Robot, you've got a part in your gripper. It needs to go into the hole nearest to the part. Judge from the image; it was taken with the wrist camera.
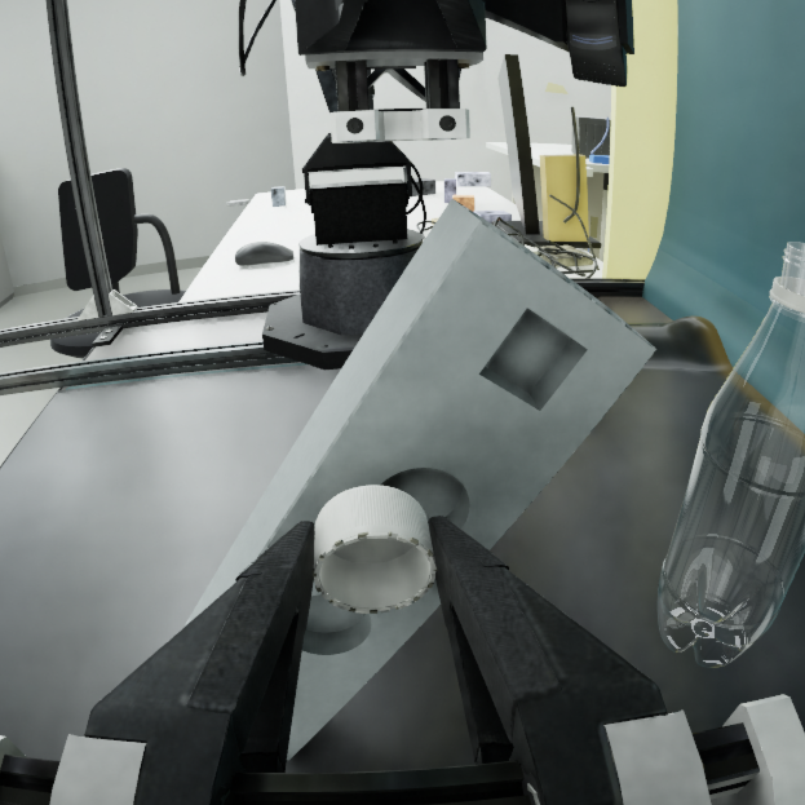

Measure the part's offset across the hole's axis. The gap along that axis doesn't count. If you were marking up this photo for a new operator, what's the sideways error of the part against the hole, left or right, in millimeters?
Left, 13.8 mm

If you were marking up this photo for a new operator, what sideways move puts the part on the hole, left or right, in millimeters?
Right, 13.8 mm

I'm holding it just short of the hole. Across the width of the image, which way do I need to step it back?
To the right.

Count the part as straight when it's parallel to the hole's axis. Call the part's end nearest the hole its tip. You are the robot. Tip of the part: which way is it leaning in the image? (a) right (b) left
a

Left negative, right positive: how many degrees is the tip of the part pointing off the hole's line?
2°

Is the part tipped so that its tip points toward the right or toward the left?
Its tip points toward the right.

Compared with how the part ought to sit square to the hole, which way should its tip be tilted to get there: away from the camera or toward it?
Away from the camera

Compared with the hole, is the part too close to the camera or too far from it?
Too close
